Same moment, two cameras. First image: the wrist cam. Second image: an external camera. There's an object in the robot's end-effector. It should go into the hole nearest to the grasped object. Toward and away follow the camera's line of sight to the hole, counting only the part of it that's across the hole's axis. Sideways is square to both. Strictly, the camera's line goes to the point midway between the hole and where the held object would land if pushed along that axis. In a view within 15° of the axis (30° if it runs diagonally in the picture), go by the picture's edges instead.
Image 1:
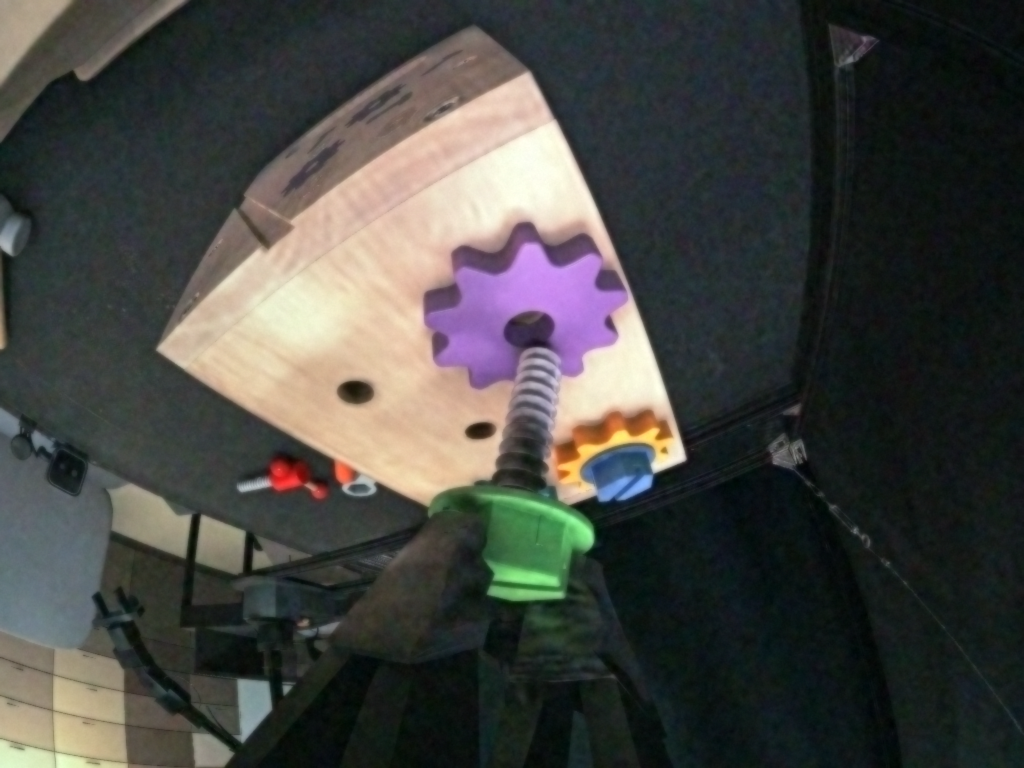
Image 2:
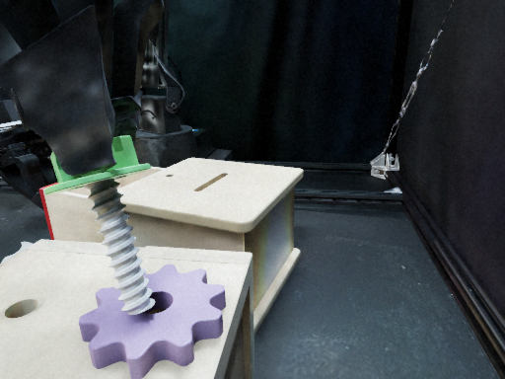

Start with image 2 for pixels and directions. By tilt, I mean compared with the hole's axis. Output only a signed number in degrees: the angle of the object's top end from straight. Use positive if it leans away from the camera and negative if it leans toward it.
18
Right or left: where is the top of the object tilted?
left
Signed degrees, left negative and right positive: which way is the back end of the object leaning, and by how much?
-7°
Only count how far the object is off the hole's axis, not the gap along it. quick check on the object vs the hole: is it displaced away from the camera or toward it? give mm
toward the camera, 6 mm
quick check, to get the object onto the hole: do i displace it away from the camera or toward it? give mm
away from the camera, 6 mm
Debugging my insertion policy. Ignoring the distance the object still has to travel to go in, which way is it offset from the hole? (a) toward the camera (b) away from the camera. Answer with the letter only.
a
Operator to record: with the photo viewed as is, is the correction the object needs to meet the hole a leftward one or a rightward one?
Rightward
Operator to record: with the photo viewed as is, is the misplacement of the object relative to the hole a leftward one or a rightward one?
Leftward
